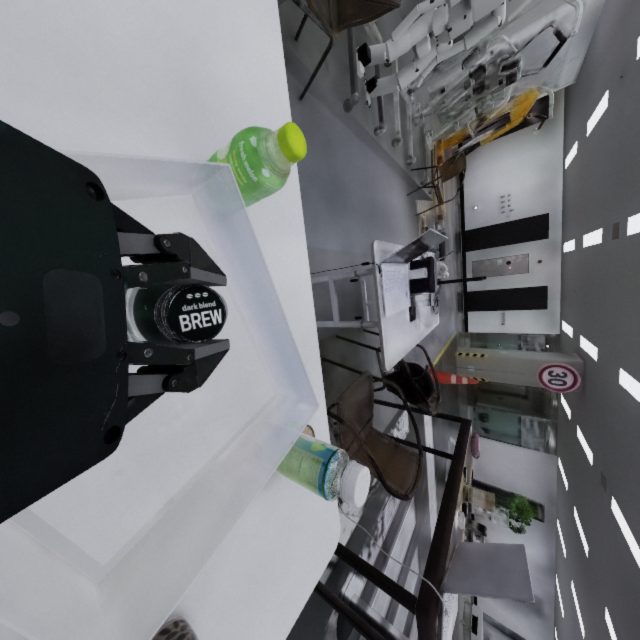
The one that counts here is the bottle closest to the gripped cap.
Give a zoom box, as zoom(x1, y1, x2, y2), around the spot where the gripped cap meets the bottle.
zoom(70, 240, 240, 410)
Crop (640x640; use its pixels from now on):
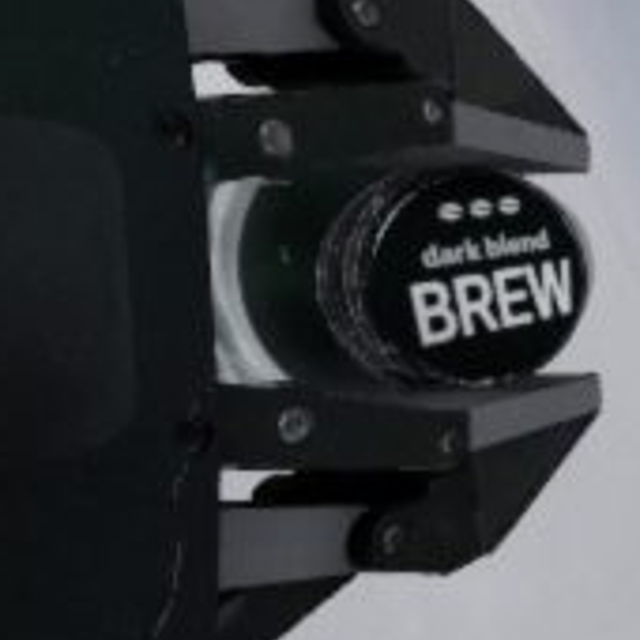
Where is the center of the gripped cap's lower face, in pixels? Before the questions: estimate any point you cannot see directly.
(438, 278)
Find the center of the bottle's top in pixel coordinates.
(513, 266)
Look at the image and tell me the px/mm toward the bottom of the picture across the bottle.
5.2
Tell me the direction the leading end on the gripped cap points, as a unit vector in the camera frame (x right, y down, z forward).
[-0.81, 0.00, 0.59]
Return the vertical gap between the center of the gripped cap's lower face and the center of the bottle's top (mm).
3
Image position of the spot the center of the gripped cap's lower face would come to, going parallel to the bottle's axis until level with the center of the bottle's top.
(431, 279)
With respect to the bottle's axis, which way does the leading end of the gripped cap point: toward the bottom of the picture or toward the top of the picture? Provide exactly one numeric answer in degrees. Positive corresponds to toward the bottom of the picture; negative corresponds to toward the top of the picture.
-1
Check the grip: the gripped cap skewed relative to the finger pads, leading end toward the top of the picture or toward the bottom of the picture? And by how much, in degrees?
0°
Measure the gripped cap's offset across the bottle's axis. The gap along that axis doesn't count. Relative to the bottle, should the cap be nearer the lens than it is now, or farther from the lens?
Farther
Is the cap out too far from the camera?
No
